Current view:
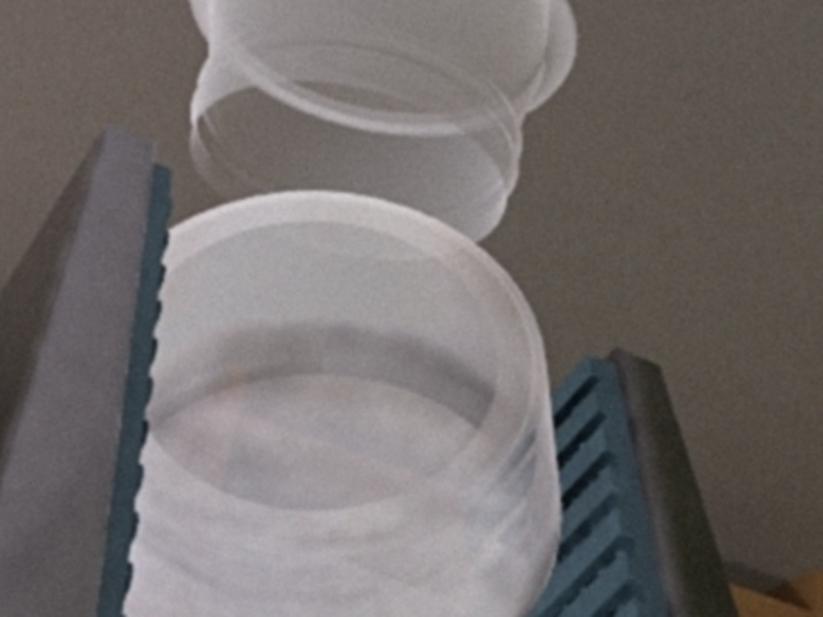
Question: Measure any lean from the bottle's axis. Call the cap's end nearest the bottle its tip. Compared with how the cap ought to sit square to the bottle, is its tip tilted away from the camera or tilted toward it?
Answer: Away from the camera

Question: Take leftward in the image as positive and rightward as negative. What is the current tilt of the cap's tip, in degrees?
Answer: 8.7°

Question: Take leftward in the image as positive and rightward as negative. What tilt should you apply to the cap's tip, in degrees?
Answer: -8.7°

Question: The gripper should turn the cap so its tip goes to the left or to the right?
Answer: So the tip goes to the right.
